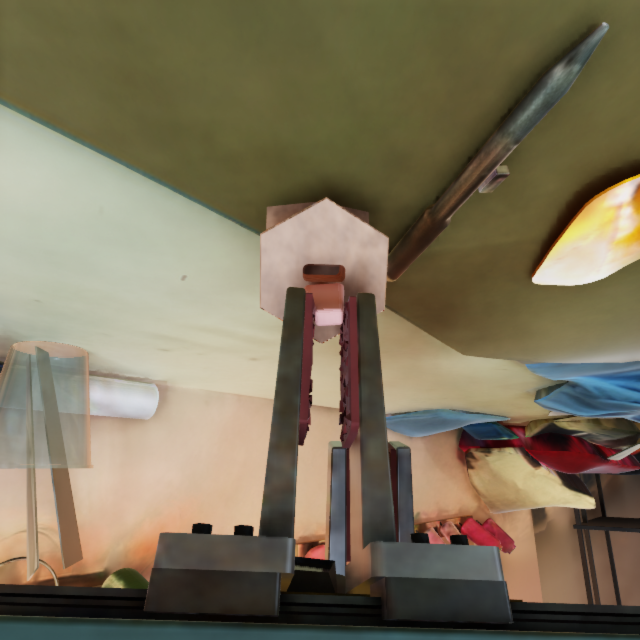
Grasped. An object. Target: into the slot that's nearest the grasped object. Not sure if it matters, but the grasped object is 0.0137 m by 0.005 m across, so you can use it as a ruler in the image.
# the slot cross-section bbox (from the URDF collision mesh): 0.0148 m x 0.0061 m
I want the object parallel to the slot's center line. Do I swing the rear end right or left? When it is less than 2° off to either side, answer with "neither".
neither
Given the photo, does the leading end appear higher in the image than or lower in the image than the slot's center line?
lower
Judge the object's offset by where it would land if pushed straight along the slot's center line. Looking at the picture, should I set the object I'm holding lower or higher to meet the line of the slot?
higher
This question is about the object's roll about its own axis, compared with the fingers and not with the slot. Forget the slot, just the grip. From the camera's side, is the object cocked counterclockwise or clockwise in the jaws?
counterclockwise
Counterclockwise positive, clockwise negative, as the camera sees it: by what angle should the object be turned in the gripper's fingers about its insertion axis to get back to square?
-8°
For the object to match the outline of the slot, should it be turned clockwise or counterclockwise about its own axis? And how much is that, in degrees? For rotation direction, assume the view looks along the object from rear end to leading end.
clockwise, 5°
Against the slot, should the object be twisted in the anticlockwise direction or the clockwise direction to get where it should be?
clockwise
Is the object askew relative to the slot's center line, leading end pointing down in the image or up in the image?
up
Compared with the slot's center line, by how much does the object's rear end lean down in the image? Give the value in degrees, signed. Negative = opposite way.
+4
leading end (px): (323, 290)
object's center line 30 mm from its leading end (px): (328, 314)
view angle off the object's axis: 13°
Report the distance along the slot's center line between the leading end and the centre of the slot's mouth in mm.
Can't tell exactly when looking along the axis: probably 0 to 9 mm. A look from the side would help.
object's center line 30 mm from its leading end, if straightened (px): (331, 306)
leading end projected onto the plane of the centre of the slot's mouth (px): (323, 289)
